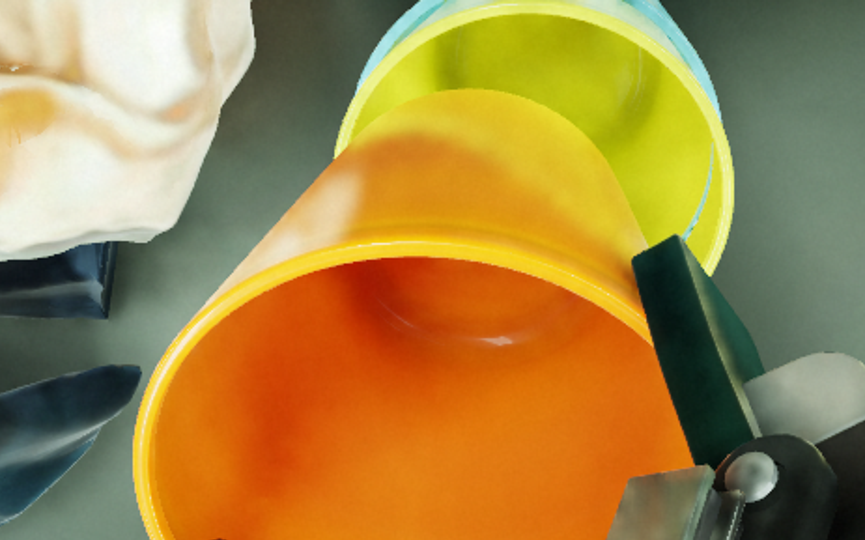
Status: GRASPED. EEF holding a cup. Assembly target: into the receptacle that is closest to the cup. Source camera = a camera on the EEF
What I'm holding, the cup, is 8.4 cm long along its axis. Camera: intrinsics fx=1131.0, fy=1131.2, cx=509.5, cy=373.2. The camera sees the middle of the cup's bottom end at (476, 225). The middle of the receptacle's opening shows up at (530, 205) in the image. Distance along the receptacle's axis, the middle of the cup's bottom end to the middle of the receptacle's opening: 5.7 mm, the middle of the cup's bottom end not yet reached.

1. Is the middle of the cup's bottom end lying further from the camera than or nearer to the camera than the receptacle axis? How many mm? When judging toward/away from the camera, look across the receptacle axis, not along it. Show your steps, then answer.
Leading end at (476, 225), receptacle at (530, 205)
Gap along the axis ≈ 5.7 mm
Pushed straight in, it lands at (479, 212)
Its miss has a component of 15.8 px further from the camera
Scale that way ≈ 4.69 px/mm
Offset = 15.8 / 4.69 = 3.4 mm
=> further, 3.4 mm

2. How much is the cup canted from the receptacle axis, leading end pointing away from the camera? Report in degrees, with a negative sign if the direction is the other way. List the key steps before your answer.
If it were straight, the cup would be seen about 27° from end-on
It's seen about 26° from end-on
Its rear end leans 27 - 26 = 1° nearer to the camera, so its leading end points further from the camera
=> +1

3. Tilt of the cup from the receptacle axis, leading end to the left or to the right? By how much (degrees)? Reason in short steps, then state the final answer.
Leading end at (476, 225)
50 mm back along its center line: (455, 368)
If it were straight, that would be at (447, 370)
The difference has a component of 7.7 px to the right
At about 6.51 px/mm, that's 7.7 / 6.51 = 1.2 mm
Its rear end leans asin(1.2 / 50) = 1° that way, so its leading end points to the left
=> left, 1°
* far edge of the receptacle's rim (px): (503, 362)
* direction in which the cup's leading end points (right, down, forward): [0.04, -0.55, 0.84]
